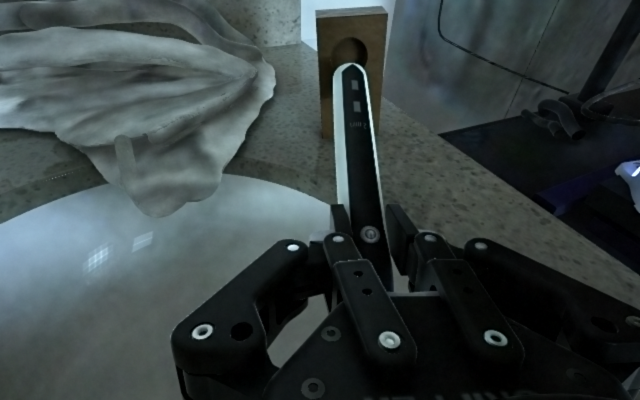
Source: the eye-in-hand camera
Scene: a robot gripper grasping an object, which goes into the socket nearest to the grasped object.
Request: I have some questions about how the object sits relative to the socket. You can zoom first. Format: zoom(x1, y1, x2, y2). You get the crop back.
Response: zoom(250, 0, 450, 200)
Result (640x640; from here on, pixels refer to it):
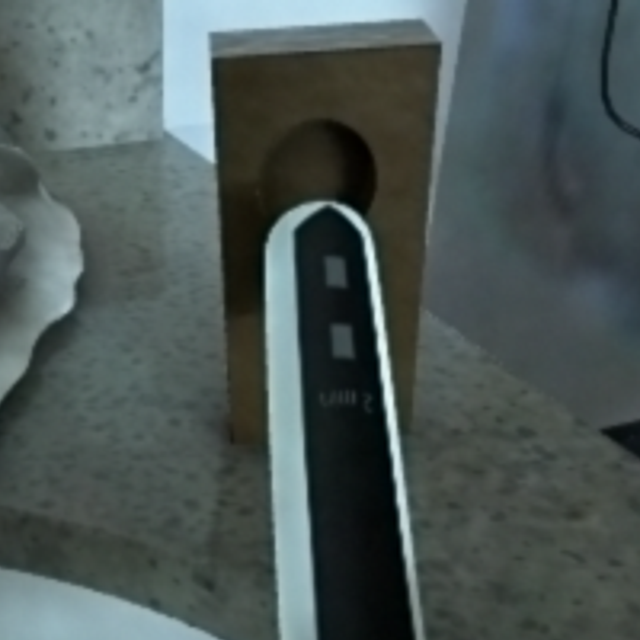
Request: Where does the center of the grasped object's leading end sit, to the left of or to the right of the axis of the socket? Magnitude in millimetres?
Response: 3.2 mm left
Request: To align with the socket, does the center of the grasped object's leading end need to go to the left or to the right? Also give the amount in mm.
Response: 3.2 mm right
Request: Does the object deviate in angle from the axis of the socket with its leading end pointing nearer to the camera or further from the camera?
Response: Nearer
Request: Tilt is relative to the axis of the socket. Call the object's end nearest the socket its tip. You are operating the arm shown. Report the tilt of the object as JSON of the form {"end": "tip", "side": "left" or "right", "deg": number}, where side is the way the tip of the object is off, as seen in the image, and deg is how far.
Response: {"end": "tip", "side": "right", "deg": 6}
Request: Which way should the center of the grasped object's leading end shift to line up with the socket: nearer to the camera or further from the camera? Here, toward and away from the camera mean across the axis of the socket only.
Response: Nearer
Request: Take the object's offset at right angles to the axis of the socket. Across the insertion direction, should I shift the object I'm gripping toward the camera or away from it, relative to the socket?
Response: I should shift it toward the camera.
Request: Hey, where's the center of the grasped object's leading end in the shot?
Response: [317, 242]
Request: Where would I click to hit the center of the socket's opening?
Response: [317, 185]
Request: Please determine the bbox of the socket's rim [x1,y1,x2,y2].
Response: [257, 118, 376, 246]
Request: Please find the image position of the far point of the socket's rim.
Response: [332, 243]
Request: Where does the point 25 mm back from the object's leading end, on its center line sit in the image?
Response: [325, 326]
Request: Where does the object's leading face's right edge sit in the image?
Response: [369, 229]
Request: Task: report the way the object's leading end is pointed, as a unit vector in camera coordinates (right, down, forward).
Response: [-0.03, -0.89, 0.46]
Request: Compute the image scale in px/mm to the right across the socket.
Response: 4.4
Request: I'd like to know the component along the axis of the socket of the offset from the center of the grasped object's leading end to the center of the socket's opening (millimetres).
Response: 19.2
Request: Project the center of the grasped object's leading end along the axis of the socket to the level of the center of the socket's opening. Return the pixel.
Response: [309, 211]
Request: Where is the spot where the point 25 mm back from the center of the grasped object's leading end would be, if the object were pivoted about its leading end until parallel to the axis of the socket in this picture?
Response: [329, 289]
